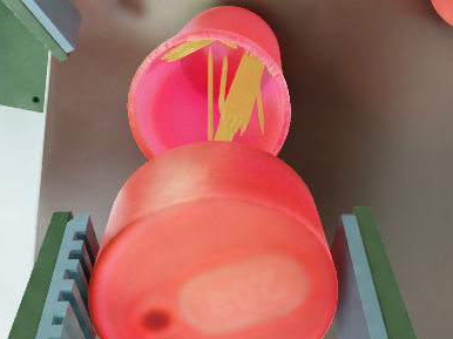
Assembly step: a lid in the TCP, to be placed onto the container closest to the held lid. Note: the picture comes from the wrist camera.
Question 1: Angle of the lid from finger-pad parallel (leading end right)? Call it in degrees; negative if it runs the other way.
0.0
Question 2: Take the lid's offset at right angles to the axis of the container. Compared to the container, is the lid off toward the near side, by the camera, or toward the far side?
Toward the far side, 19.7 mm.
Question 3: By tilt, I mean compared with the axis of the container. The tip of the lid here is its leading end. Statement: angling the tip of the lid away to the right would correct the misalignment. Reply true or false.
true
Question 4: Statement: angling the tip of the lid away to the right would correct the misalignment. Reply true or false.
true
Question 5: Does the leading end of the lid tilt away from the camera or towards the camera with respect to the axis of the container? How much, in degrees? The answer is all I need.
towards, 2.2 deg
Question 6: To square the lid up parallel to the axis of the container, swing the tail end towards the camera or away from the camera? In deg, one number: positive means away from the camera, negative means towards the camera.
-2.2
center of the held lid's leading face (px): (215, 234)
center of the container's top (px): (208, 113)
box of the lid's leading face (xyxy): [109, 140, 318, 315]
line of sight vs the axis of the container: 20.3 deg
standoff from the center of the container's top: 28.8 mm
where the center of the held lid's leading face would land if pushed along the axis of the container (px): (224, 180)
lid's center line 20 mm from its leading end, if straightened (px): (205, 290)
